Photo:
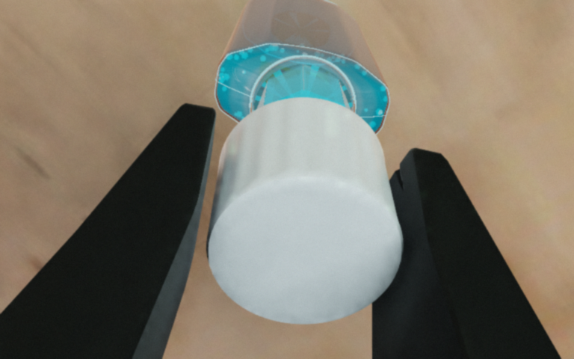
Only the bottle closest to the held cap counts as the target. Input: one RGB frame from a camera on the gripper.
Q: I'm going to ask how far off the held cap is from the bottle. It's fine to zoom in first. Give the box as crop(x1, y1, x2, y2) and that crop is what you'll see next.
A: crop(150, 49, 460, 359)
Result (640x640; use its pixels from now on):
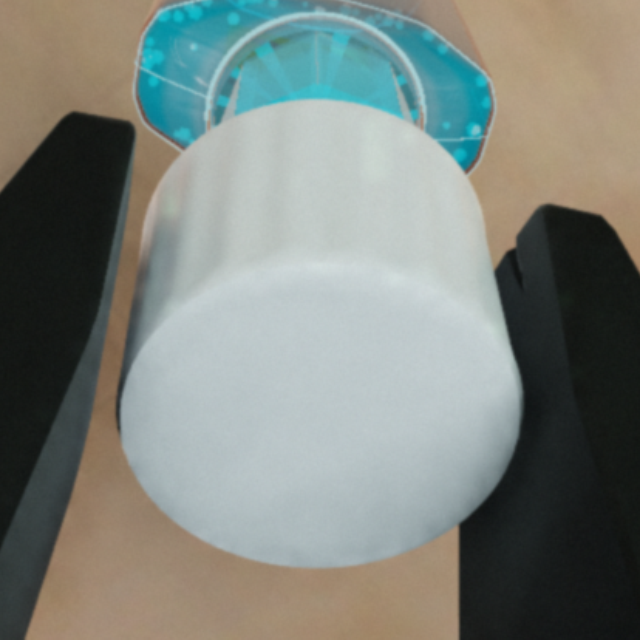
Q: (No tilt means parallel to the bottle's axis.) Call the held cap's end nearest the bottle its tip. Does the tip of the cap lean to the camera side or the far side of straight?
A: It leans to the camera side, by 5°.
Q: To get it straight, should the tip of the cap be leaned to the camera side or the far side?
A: Lean it 5° to the far side.
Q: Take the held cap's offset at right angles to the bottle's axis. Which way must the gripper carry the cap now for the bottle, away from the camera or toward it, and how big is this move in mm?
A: Away from the camera, 1.6 mm.
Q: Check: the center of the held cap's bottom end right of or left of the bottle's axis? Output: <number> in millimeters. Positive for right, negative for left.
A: -0.5
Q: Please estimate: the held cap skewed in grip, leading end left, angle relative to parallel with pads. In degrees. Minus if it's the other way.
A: 1
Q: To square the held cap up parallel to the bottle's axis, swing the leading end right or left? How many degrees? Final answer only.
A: 0 degrees
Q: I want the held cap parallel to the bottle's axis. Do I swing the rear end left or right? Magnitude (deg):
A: 0 degrees
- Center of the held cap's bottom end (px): [313, 253]
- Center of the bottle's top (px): [318, 190]
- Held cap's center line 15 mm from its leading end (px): [318, 395]
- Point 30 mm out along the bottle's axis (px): [325, 410]
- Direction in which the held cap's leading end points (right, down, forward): [0.01, -0.54, 0.84]
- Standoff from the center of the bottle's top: 14.0 mm
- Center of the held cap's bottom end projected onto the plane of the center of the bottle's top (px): [311, 172]
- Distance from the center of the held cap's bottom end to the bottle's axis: 1.7 mm
